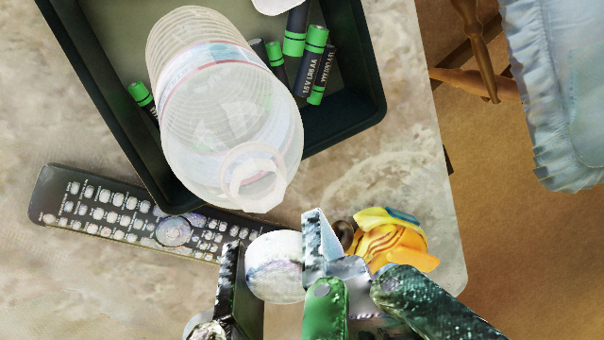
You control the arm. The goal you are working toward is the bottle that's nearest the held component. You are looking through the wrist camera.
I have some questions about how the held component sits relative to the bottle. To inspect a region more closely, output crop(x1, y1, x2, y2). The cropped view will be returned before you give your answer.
crop(180, 110, 410, 340)
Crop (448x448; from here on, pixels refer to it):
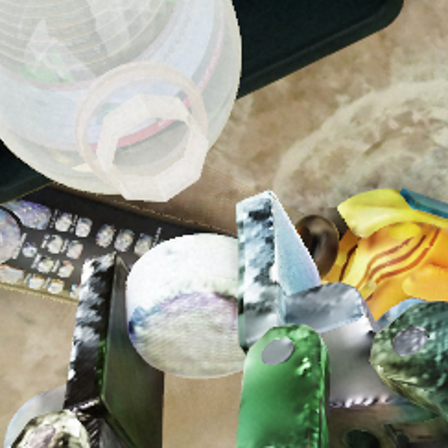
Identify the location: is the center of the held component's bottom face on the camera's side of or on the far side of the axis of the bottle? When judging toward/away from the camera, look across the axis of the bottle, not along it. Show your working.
Leading end at (201, 287), bottle at (156, 157)
Gap along the axis ≈ 31.2 mm
Pushed straight on, it lands at (159, 196)
Its miss has a component of 36.7 px away from the camera
Scale that way ≈ 4.13 px/mm
Offset = 36.7 / 4.13 = 8.9 mm
Answer: far side
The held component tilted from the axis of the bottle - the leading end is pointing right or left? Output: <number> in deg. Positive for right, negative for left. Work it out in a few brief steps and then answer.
Leading end at (201, 287)
10 mm back along its center line: (204, 330)
If it were straight, that would be at (217, 322)
The difference has a component of 16.1 px left
At about 5.88 px/mm, that's 16.1 / 5.88 = 2.7 mm
Its tail end leans asin(2.7 / 10) = 16° that way, so its leading end points right
Answer: 16
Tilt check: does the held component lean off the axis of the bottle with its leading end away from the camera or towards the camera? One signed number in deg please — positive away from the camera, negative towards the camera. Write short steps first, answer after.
Leading end at (201, 287)
10 mm back along its center line: (204, 330)
If it were straight, that would be at (217, 322)
The difference has a component of 2.9 px away from the camera
At about 4.38 px/mm, that's 2.9 / 4.38 = 0.7 mm
Its tail end leans asin(0.7 / 10) = 4° that way, so its leading end points towards the camera
Answer: -4
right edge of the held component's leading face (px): (274, 268)
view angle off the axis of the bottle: 33°
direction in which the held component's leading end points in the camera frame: [-0.06, -0.61, 0.79]
